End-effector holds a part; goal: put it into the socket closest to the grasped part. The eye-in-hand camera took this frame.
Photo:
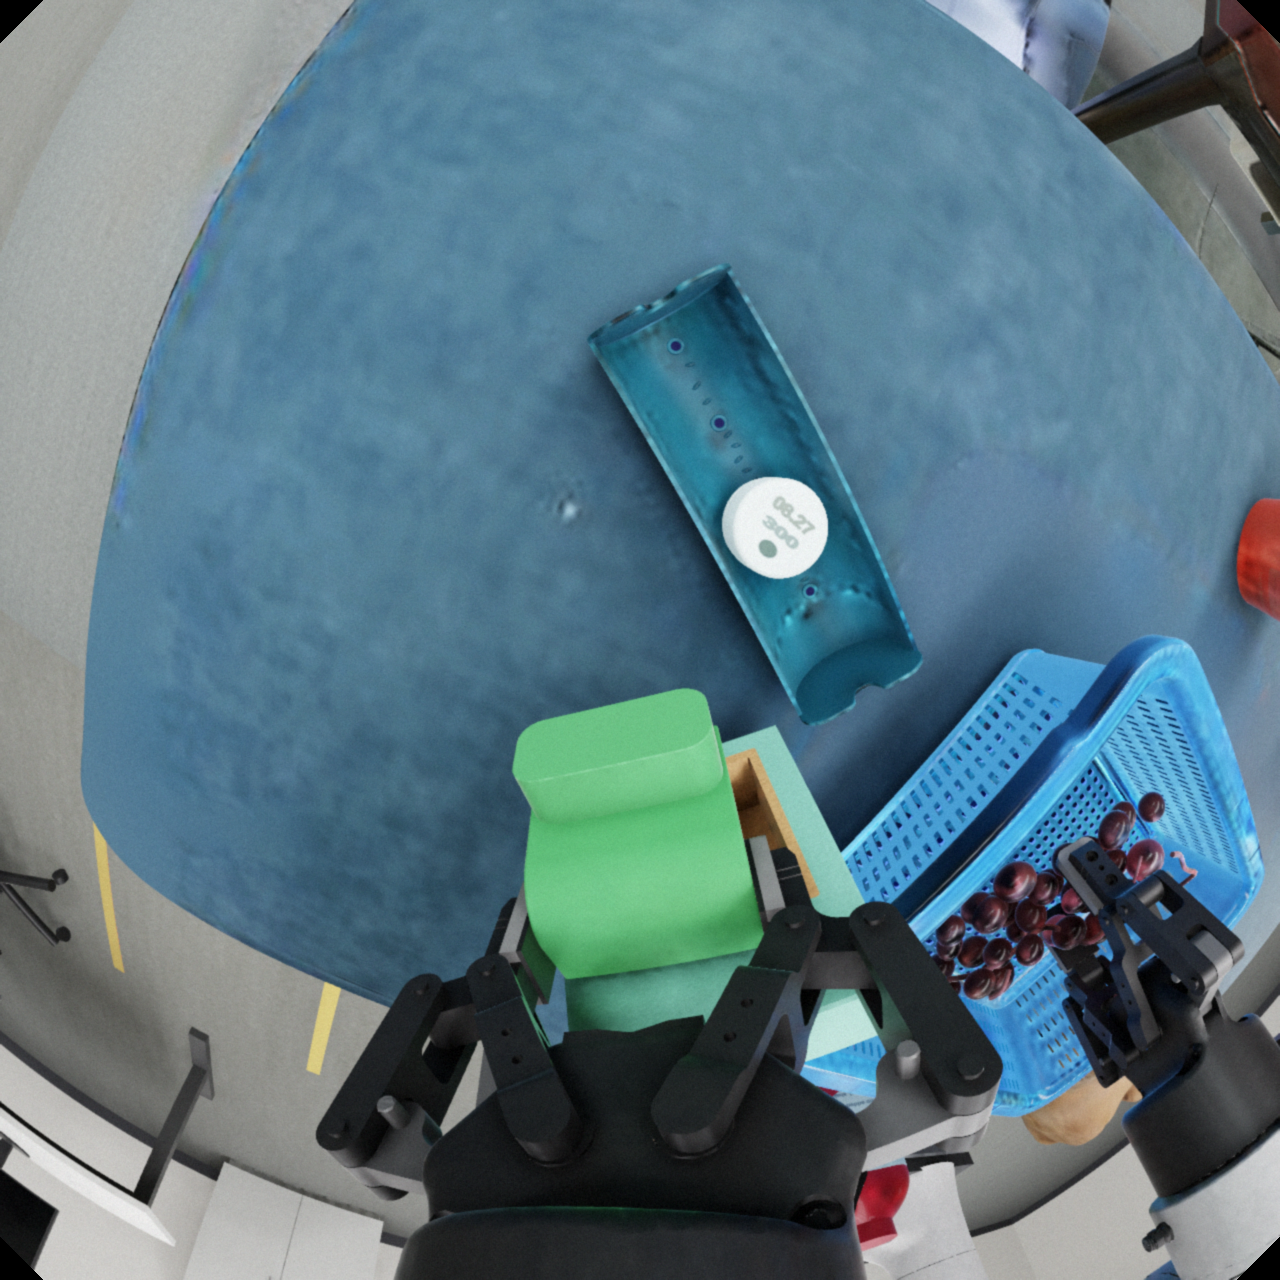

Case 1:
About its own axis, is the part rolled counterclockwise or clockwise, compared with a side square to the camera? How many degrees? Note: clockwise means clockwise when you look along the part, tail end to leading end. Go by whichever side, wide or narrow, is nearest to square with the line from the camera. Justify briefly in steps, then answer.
Across its leading end, its midline runs from (568, 899) to (749, 865)
Square to the camera, that would run from (570, 918) to (742, 848)
So it's rolled about 15° clockwise
Answer: clockwise, 15 deg
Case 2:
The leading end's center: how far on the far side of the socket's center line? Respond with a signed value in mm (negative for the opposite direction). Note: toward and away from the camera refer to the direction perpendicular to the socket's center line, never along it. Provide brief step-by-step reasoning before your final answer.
Leading end at (657, 885), socket at (684, 846)
Gap along the axis ≈ 5.6 mm
Pushed straight in, it lands at (661, 893)
Its miss has a component of 34.4 px toward the camera
Scale that way ≈ 2.21 px/mm
Offset = 34.4 / 2.21 = 15.6 mm
Answer: -15.6
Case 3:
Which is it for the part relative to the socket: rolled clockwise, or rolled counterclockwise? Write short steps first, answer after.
Across its leading end, its midline runs from (568, 899) to (749, 865)
Matched to the socket, that would run from (568, 907) to (747, 858)
So it's rolled about 6° clockwise
Answer: clockwise
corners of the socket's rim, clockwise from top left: (588, 807), (748, 756), (805, 889), (605, 950)
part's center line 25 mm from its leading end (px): (638, 840)
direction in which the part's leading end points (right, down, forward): [0.25, 0.82, 0.51]
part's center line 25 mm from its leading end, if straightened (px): (635, 841)
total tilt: 2 deg
